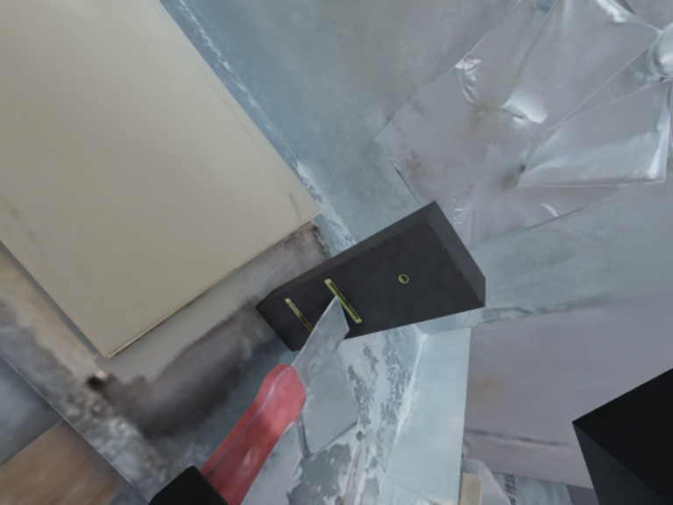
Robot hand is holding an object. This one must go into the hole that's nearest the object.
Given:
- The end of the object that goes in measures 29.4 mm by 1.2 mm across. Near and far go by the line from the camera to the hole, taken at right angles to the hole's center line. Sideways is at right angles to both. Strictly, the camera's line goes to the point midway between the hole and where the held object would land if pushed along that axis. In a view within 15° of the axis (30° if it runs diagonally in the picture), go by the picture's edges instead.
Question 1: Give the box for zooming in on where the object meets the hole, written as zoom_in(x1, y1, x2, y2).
zoom_in(170, 255, 420, 505)
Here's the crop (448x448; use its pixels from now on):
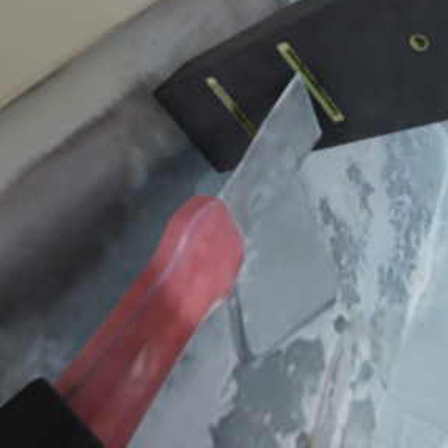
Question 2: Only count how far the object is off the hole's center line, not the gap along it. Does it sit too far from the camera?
Yes.
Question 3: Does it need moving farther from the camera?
No.
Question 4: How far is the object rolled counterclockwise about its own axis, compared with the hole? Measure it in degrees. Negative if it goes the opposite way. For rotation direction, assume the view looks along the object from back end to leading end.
-22
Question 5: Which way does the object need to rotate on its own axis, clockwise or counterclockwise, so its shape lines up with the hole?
Counterclockwise
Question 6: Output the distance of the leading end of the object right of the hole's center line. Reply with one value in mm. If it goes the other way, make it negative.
4.0
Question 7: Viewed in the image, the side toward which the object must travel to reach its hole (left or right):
Left
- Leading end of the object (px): (310, 102)
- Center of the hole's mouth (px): (310, 83)
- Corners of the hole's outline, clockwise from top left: (281, 51), (289, 48), (340, 113), (331, 116)
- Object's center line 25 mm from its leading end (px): (278, 150)
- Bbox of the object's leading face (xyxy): [297, 71, 322, 131]
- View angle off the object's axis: 51°
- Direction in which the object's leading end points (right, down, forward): [0.46, -0.47, 0.75]
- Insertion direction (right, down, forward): [0.45, -0.48, 0.76]
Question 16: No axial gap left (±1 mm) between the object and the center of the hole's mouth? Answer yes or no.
No
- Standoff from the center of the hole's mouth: 5.5 mm
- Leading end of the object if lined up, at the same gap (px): (304, 92)
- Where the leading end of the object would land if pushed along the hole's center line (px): (316, 93)
